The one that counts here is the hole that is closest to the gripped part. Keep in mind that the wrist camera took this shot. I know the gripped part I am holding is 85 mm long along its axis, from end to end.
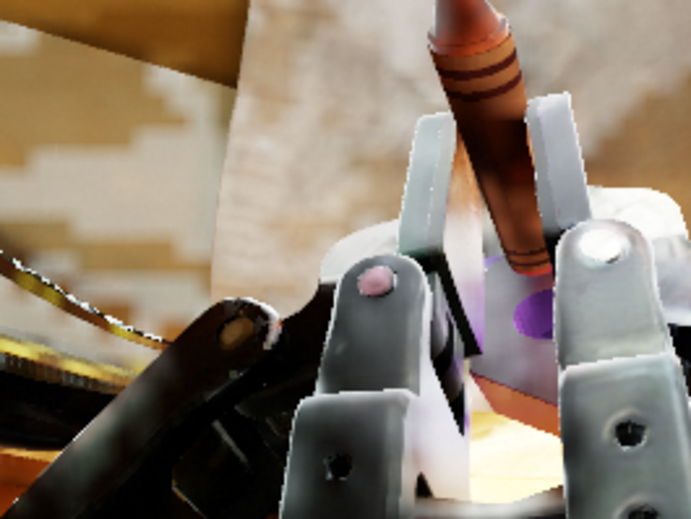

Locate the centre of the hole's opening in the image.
(552, 313)
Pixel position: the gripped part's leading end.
(536, 262)
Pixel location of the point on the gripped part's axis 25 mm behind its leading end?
(519, 204)
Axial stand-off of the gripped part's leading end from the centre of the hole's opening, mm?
1.8 mm
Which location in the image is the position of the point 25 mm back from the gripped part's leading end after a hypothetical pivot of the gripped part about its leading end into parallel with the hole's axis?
(516, 198)
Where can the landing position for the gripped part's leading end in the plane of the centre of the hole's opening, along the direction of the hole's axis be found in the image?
(538, 266)
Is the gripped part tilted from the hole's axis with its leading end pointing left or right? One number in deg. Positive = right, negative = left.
0
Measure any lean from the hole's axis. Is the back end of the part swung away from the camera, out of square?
No
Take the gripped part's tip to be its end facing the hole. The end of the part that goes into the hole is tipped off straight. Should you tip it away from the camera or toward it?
toward
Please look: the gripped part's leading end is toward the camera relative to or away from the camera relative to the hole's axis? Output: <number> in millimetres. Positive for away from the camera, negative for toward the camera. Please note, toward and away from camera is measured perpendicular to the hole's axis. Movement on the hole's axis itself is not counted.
12.3
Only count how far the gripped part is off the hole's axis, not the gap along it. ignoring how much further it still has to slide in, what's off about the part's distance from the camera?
it's too far
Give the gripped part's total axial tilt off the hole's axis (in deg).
4
